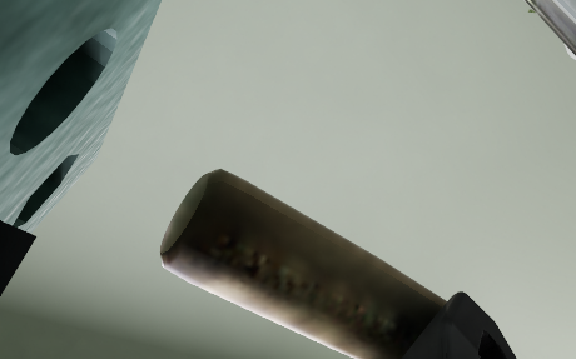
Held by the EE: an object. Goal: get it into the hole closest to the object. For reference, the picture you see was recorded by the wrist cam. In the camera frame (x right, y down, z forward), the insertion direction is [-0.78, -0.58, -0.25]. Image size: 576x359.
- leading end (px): (184, 212)
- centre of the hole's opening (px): (67, 91)
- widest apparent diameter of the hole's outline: 161 px
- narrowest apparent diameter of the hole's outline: 40 px
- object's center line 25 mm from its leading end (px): (276, 260)
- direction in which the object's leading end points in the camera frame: [-0.78, -0.51, -0.36]
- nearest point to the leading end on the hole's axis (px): (205, 184)
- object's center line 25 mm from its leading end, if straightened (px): (274, 270)
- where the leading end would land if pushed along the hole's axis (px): (45, 122)

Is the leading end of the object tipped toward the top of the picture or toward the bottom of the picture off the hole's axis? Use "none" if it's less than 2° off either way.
down

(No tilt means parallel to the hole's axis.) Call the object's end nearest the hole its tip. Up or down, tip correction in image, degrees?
Up 5°

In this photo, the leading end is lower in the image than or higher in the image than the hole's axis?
lower

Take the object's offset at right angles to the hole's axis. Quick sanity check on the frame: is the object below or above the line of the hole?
Below

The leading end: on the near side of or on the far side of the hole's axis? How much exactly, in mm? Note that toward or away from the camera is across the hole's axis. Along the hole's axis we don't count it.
2.2 mm to the far side

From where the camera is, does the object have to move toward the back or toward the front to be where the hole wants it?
front

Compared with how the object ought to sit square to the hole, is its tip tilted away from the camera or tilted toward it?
Toward it
